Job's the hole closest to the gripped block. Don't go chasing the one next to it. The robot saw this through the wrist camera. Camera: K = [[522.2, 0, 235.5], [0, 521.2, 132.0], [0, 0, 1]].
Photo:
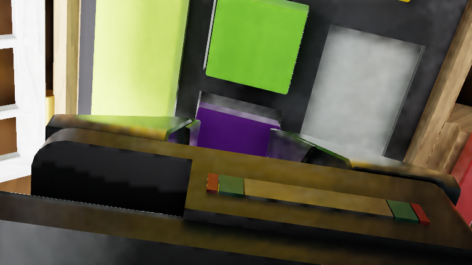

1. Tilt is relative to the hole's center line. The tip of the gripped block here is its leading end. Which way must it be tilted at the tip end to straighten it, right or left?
right
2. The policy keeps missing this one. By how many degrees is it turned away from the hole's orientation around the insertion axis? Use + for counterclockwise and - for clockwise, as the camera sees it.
-3°
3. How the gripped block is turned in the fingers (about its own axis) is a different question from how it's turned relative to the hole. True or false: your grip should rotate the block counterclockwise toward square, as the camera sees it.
True
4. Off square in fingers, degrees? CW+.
+5°
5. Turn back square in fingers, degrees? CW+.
-5°
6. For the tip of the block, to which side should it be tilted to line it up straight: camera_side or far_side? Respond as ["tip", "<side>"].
["tip", "camera_side"]
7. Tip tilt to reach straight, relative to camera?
18° toward the camera.
